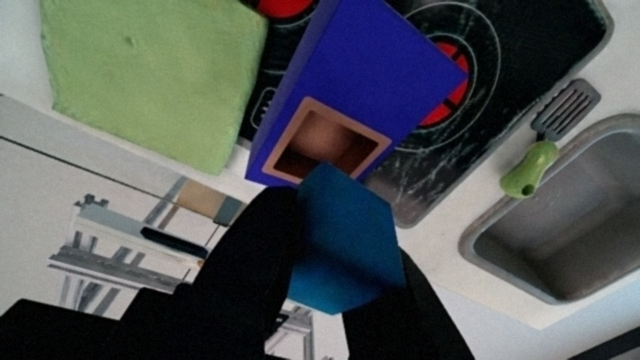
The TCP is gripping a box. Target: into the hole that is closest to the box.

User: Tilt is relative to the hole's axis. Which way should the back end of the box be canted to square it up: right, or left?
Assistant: It should be canted right.
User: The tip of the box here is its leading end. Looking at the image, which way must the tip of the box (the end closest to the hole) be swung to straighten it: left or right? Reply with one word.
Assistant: left
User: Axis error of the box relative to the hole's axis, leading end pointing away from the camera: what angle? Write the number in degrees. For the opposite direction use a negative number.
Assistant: 6
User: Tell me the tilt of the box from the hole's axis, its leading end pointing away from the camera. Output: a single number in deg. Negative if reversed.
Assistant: 6
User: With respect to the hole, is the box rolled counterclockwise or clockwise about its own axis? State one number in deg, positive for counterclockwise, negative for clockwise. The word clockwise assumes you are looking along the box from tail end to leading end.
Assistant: -6
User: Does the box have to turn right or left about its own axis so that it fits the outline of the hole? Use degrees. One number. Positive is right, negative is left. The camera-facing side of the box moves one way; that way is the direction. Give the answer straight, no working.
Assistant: -6
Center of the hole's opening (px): [324, 156]
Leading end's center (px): [330, 205]
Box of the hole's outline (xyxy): [272, 108, 380, 190]
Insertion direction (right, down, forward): [-0.06, -0.74, 0.67]
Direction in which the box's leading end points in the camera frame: [0.08, -0.67, 0.74]
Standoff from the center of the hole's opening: 25.7 mm
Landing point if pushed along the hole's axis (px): [325, 157]
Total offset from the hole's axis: 0.5 mm
